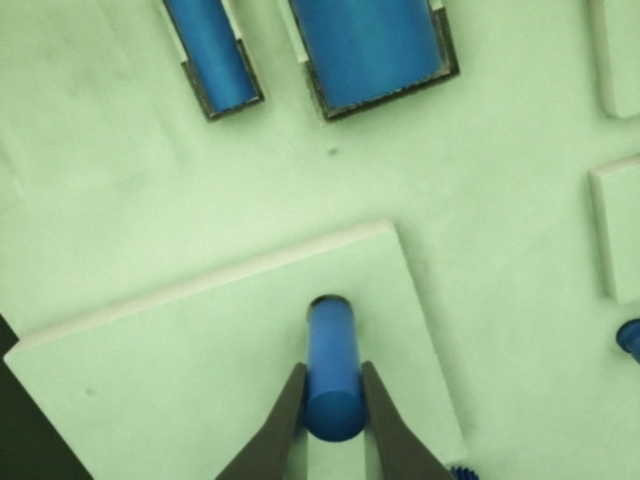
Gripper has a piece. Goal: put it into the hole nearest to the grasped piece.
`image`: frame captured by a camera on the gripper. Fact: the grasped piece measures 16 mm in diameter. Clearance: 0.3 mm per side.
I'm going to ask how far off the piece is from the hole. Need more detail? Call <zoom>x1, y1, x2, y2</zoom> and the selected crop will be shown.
<zoom>220, 270, 410, 460</zoom>
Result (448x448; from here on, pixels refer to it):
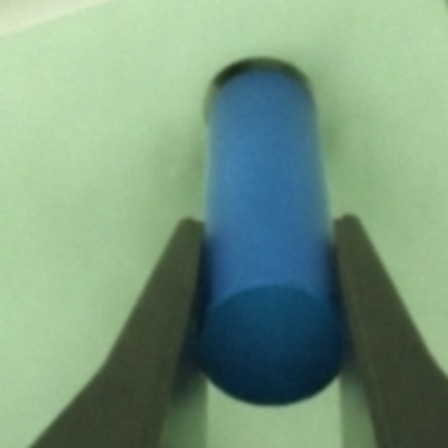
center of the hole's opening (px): [260, 108]
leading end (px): [263, 117]
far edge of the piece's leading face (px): [263, 165]
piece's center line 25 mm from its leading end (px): [266, 212]
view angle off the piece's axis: 28°
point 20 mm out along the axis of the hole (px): [261, 191]
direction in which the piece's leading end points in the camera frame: [0.01, -0.31, 0.95]
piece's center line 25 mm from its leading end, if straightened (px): [264, 227]
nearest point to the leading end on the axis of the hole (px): [260, 115]
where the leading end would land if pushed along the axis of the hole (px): [263, 109]
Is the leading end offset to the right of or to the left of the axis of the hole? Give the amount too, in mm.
0.3 mm right
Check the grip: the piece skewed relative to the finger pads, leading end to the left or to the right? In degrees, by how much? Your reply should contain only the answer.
1° left
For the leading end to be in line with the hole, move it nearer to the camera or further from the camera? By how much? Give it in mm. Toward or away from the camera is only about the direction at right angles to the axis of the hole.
0.3 mm nearer
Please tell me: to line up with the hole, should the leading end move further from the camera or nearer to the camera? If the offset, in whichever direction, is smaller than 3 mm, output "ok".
ok
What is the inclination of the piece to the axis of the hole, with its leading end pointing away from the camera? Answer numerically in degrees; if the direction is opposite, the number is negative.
5
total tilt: 5°
